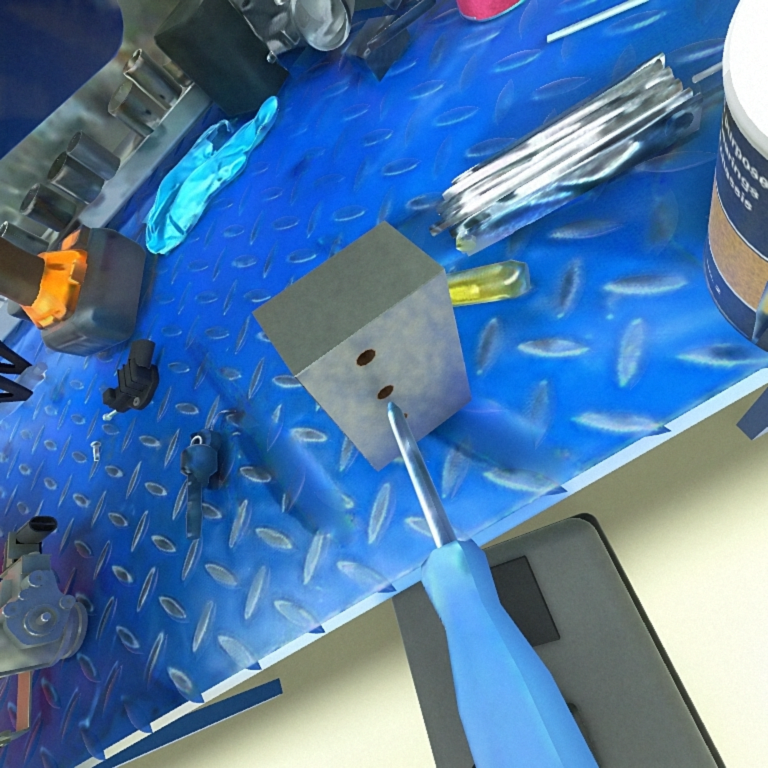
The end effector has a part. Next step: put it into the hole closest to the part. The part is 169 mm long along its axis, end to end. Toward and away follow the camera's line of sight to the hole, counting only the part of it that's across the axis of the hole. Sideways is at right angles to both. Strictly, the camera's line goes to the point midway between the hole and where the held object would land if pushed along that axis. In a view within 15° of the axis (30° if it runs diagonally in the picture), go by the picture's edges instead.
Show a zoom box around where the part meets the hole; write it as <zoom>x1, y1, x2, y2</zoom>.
<zoom>360, 370, 460, 470</zoom>
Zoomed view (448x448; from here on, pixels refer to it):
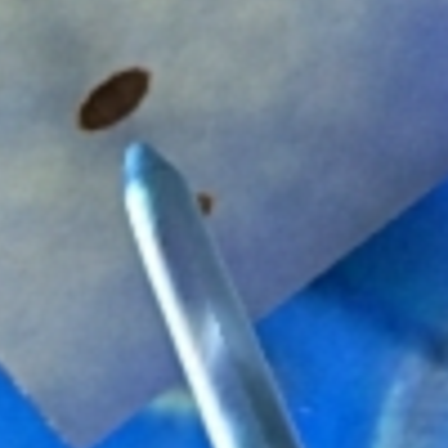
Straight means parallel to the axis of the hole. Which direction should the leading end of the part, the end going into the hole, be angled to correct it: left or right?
left
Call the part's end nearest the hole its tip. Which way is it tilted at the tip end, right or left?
right
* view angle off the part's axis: 37 deg
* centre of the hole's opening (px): (113, 100)
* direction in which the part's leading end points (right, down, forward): [-0.22, -0.52, 0.82]
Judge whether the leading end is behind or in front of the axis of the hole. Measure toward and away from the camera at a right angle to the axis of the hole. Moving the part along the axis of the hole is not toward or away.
behind
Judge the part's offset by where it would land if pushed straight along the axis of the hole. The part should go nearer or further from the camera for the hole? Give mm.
Nearer, 7.1 mm.
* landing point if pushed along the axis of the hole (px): (130, 142)
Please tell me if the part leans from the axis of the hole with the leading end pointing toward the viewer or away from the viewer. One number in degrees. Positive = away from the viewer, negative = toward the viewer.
23
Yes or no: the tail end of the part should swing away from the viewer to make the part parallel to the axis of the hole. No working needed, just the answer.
yes
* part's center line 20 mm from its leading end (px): (196, 293)
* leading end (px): (138, 151)
